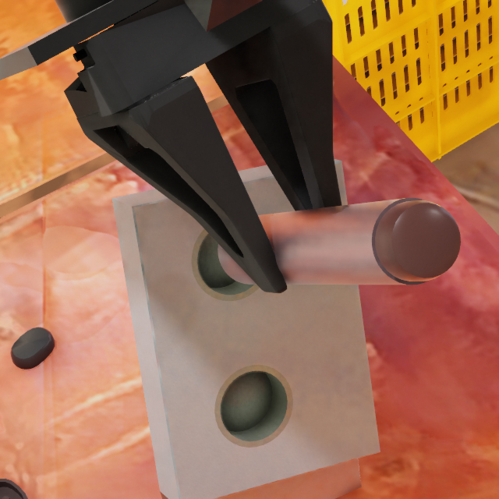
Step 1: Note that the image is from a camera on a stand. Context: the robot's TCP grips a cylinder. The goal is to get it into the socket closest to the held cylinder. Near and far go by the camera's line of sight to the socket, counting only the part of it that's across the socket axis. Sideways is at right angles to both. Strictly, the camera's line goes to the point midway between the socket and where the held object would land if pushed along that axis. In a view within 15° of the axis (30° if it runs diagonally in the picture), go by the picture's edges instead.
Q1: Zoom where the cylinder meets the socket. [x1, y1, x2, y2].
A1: [80, 70, 370, 360]
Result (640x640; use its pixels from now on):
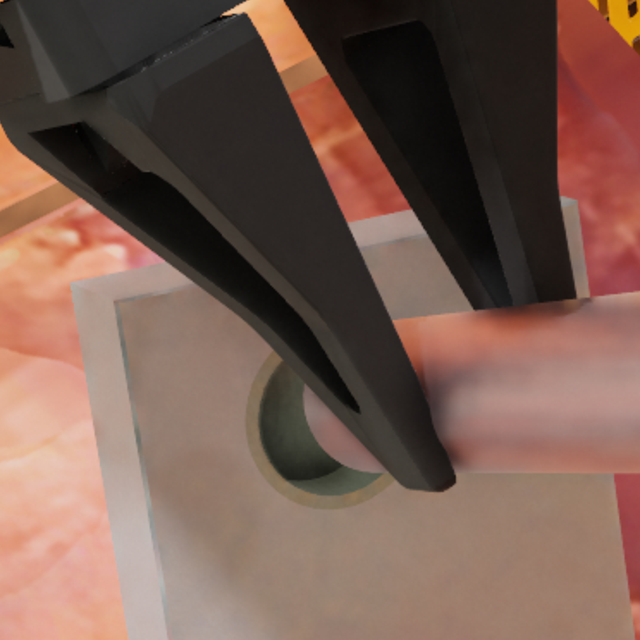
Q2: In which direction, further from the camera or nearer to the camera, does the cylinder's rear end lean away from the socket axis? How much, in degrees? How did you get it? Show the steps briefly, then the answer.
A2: Leading end at (374, 397)
50 mm back along its center line: (488, 391)
If it were straight, that would be at (510, 453)
The difference has a component of 41.9 px nearer to the camera
At about 6.5 px/mm, that's 41.9 / 6.5 = 6.4 mm
Its rear end leans asin(6.4 / 50) = 7° that way, so its leading end points further from the camera
=> nearer, 7 degrees
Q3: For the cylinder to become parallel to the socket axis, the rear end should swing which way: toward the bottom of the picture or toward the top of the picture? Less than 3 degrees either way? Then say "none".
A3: down
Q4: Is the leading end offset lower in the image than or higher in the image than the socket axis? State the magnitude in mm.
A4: higher, 4.9 mm
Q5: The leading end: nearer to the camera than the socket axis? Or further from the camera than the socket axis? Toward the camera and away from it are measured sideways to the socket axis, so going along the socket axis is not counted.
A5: nearer
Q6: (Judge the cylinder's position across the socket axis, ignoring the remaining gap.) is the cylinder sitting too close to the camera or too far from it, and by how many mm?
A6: too close to the camera, 5.9 mm
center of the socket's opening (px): (335, 415)
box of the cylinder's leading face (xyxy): [303, 323, 445, 472]
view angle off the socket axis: 24 degrees
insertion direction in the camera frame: [-0.38, -0.16, 0.91]
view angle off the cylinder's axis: 18 degrees
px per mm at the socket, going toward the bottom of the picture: 6.4
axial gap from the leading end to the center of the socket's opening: 24.7 mm
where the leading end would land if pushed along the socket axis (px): (315, 373)
